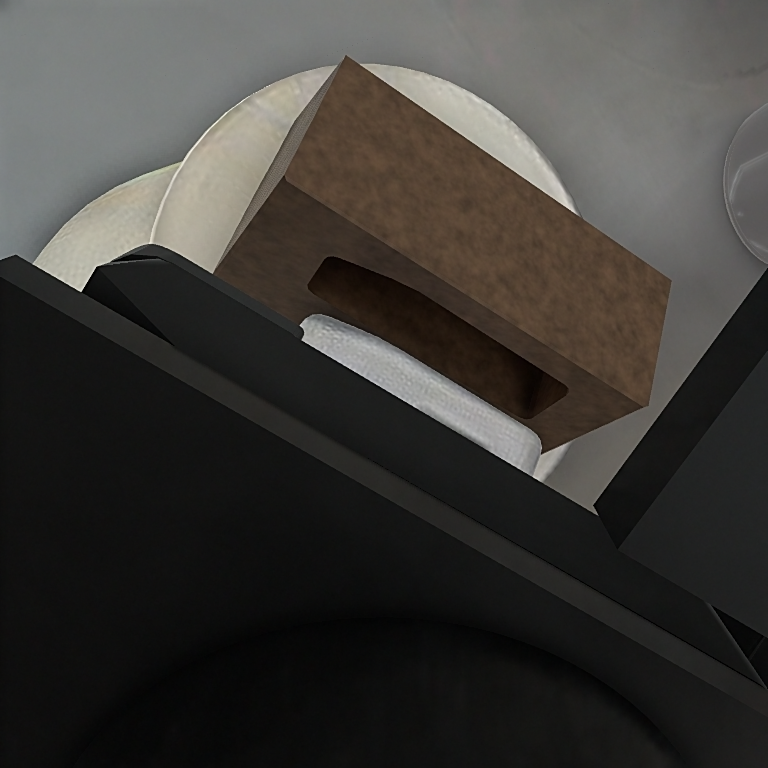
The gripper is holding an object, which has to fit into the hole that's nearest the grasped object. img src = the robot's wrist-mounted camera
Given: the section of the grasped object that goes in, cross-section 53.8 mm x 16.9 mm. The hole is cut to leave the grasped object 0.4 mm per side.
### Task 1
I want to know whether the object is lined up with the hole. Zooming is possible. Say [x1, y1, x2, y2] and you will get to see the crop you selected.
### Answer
[270, 40, 720, 490]
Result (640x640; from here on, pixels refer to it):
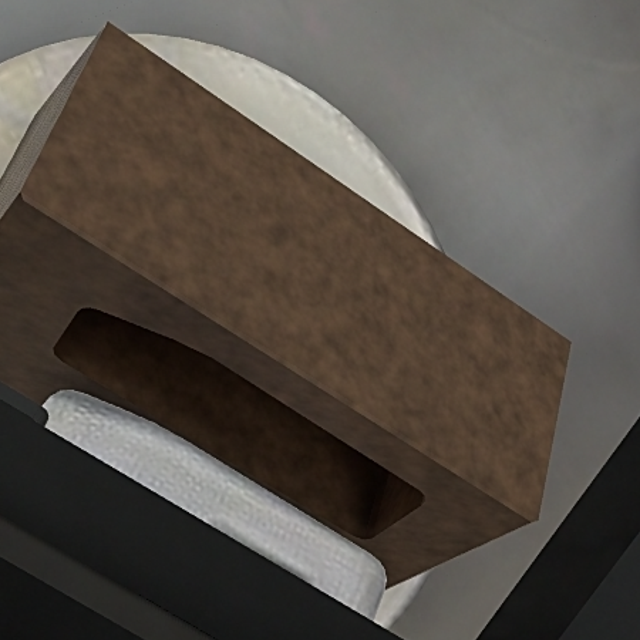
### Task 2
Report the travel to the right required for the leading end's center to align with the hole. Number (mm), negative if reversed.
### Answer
0
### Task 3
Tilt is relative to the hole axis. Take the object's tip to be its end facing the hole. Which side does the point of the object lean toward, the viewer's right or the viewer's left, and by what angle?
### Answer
The viewer's right, 5°
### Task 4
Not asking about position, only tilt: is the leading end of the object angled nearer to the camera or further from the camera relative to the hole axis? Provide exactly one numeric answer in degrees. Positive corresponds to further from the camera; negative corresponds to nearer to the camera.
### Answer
0
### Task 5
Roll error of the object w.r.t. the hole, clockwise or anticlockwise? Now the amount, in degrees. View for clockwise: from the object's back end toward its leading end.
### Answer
7° anticlockwise
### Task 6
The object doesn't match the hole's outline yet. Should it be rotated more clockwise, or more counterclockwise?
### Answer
It should be rotated more clockwise.
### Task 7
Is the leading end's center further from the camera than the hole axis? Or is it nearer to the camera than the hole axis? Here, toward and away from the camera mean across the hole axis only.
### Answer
further
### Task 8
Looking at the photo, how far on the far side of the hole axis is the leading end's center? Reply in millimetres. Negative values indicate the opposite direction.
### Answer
+10
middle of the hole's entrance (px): (242, 425)
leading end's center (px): (217, 490)
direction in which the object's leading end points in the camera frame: [0.37, -0.77, 0.51]
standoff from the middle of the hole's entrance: 5 mm
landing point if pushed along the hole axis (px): (226, 462)
